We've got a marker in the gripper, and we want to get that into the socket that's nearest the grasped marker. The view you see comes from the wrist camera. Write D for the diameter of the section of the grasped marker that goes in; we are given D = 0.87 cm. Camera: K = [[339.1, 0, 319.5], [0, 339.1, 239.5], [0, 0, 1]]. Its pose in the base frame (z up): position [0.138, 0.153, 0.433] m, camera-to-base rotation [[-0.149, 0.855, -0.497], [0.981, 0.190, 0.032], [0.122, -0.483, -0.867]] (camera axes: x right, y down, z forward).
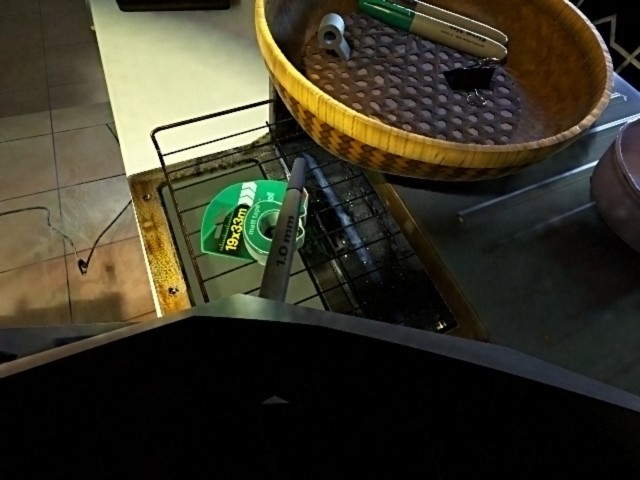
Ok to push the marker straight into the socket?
Yes. It's lined up and straight, so slide it straight in.
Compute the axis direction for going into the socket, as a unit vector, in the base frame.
[-1.00, 0.00, 0.00]
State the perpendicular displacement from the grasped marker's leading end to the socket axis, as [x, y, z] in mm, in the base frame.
[0.0, -0.4, 0.4]
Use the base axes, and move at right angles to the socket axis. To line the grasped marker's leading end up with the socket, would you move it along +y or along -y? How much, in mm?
0 mm
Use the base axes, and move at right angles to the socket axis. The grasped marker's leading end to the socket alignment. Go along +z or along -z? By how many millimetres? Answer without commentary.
0 mm
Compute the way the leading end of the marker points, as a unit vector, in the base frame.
[-1.00, -0.02, -0.01]
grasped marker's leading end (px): (300, 161)
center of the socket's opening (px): (329, 37)
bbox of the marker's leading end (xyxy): [294, 157, 306, 165]
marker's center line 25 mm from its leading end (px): (293, 194)
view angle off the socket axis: 29.7°
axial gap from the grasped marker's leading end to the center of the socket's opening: 132 mm
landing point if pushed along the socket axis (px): (330, 38)
